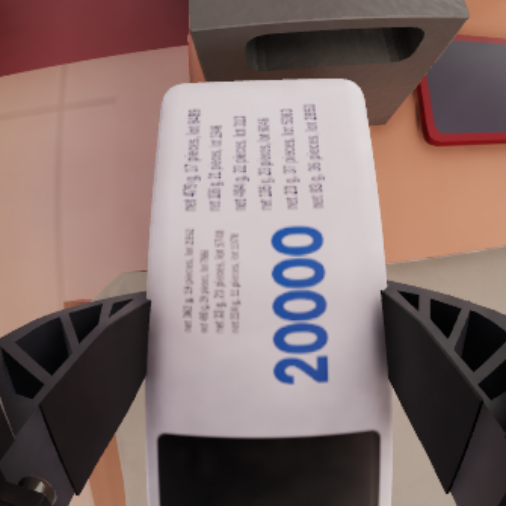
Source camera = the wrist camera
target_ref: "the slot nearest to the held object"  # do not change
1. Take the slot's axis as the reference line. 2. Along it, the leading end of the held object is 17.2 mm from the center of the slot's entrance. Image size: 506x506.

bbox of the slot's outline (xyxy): [244, 27, 424, 70]
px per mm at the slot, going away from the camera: 1.3
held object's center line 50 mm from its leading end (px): [265, 235]
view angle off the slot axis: 61°
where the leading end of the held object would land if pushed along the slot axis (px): [258, 50]
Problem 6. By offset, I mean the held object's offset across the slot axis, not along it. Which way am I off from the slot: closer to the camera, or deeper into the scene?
Closer to the camera.
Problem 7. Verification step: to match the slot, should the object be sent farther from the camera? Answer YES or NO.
YES
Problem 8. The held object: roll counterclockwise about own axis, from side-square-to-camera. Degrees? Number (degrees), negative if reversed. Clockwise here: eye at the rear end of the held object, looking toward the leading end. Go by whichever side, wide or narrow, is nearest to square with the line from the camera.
1
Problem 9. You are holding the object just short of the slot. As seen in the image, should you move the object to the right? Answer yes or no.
Yes
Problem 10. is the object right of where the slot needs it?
no
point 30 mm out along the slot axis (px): [350, 122]
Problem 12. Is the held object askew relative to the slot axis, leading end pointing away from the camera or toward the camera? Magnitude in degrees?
away, 9°
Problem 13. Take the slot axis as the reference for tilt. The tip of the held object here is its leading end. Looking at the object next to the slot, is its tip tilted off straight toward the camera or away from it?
Its tip is tilted off away from the camera.
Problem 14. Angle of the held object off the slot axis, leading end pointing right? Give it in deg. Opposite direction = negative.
3
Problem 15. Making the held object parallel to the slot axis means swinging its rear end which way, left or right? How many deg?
right, 3°
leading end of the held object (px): [262, 93]
